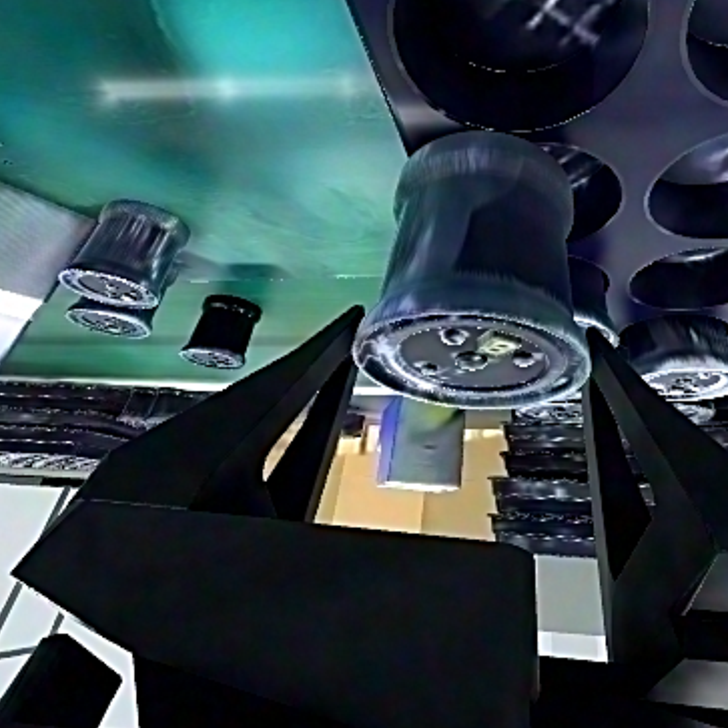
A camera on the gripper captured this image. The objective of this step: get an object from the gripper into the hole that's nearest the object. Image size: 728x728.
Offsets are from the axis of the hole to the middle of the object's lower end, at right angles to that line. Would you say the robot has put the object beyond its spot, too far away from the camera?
No
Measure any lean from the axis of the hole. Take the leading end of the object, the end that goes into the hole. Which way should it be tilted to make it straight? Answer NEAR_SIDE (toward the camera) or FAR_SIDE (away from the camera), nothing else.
NEAR_SIDE
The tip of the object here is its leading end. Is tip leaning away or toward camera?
away
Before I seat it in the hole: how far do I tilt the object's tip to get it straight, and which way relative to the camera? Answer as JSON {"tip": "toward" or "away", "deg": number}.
{"tip": "toward", "deg": 5}
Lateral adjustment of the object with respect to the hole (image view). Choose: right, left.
Right
